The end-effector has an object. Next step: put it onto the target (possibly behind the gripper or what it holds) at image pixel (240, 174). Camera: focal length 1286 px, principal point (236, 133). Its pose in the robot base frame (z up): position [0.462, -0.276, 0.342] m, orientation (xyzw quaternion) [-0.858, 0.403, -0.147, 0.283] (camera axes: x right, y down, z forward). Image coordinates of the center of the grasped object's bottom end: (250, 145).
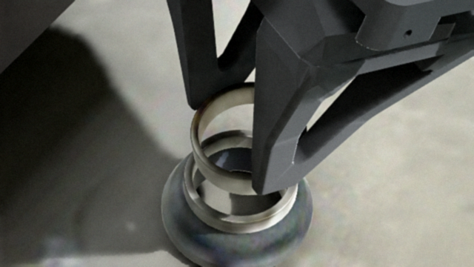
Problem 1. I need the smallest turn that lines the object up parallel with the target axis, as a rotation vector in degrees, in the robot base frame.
[2, 7, 0]
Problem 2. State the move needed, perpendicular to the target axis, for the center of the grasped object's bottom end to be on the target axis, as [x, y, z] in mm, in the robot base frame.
[-2.6, 1.1, 0.0]
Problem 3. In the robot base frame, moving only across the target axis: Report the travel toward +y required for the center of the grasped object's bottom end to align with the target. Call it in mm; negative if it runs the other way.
1.1
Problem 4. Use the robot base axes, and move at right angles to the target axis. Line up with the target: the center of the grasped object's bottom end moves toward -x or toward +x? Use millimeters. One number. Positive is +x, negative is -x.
-2.6
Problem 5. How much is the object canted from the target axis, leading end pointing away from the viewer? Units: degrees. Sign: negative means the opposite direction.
5
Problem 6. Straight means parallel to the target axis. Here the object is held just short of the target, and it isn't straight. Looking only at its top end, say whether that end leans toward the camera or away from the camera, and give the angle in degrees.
Toward the camera, 5°
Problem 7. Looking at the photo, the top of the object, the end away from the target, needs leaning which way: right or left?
right
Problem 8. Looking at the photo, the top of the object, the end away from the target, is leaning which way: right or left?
left
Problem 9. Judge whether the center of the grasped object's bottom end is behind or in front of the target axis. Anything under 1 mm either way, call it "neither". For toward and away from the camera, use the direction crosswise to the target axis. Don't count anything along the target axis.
Behind
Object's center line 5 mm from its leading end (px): (249, 136)
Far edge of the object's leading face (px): (252, 98)
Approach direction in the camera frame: [-0.02, 0.60, 0.80]
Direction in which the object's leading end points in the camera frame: [0.07, 0.54, 0.84]
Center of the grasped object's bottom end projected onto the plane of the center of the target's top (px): (249, 171)
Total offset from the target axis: 2.8 mm
